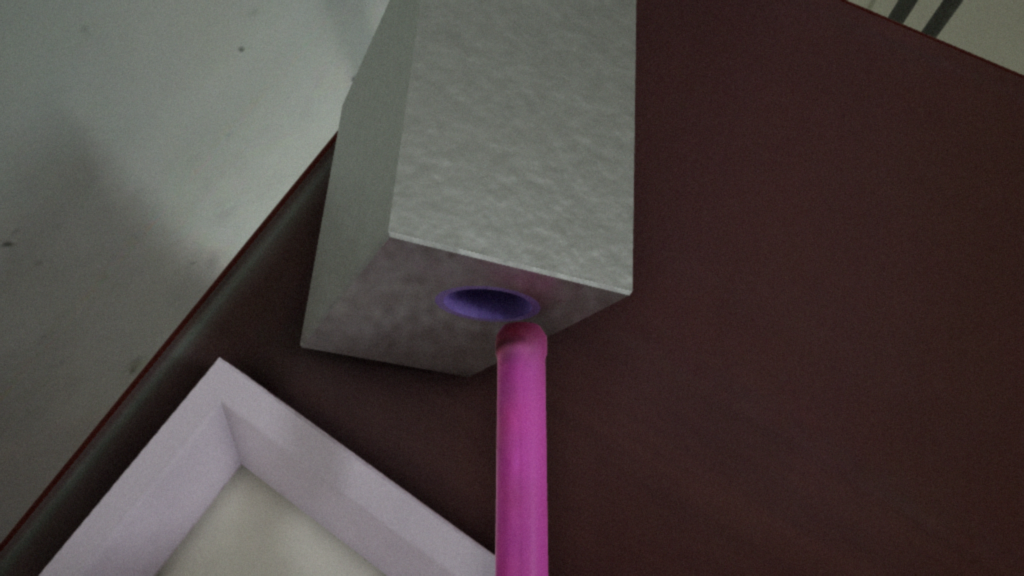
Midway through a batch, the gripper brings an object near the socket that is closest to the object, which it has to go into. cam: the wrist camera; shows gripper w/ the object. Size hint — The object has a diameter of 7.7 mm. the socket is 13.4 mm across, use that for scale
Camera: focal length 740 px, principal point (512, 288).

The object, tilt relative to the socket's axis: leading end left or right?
left
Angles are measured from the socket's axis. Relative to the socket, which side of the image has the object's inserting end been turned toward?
Left
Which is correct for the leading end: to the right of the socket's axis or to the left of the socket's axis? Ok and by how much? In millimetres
right, 5 mm
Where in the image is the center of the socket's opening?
(487, 305)
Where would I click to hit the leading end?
(521, 328)
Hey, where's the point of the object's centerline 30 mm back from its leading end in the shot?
(521, 535)
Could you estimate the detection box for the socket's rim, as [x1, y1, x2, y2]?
[443, 289, 531, 319]
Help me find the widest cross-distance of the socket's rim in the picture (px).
89 px
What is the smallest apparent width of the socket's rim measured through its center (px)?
29 px
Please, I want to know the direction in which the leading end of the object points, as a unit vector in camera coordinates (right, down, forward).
[0.00, -0.93, 0.36]
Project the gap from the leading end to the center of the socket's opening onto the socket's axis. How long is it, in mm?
3 mm
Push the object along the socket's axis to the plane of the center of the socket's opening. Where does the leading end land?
(522, 309)
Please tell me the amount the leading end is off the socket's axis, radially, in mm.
5 mm
